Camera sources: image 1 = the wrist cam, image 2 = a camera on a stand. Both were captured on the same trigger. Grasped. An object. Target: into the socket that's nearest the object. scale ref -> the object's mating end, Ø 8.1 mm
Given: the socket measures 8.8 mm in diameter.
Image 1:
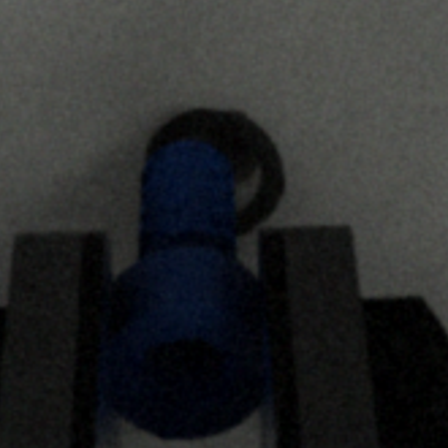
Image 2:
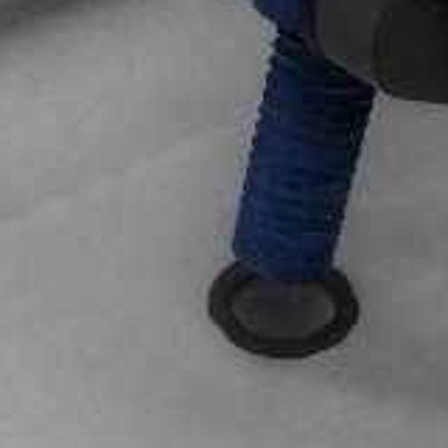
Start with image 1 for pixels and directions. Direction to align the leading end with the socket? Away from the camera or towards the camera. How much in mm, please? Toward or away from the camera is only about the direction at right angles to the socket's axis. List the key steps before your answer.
Image 1: leading end at (187, 176), socket at (212, 175)
Image 2: leading end at (280, 258), socket at (282, 302)
Let g be the gap along the axis, d the offset away from image 1's camera, and s the offset to the right in image 1
s ≈ -2.2 mm
In image 1 it looks 0.4 mm out along the axis: 0.29 g + 0.96 d + 0.02 s = 0.4
In image 2 it looks 3.5 mm out along the axis: 0.72 g + 0.36 d + 0.6 s = 3.5
Solving: g = 7.6 mm, d = -1.8 mm
Answer: away, 1.8 mm
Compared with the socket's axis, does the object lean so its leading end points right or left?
left
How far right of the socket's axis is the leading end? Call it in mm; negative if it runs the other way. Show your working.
Leading end at (187, 176), socket at (212, 175)
Gap along the axis ≈ 7.5 mm
Pushed straight in, it lands at (192, 153)
Its miss has a component of 24.2 px left
Scale that way ≈ 10.93 px/mm
Offset = 24.2 / 10.93 = 2.2 mm
Answer: -2.2
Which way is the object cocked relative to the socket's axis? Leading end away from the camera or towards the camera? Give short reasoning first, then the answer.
Leading end at (187, 176)
20 mm back along its center line: (189, 309)
If it were straight, that would be at (173, 251)
The difference has a component of 57.2 px away from the camera
At about 12.21 px/mm, that's 57.2 / 12.21 = 4.7 mm
Its back end leans asin(4.7 / 20) = 14° that way, so its leading end points towards the camera
Answer: towards
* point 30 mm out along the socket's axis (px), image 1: (196, 288)
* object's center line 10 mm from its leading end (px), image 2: (305, 145)
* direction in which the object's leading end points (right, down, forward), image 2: [-0.13, 0.86, 0.50]
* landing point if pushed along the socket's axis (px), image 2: (277, 325)
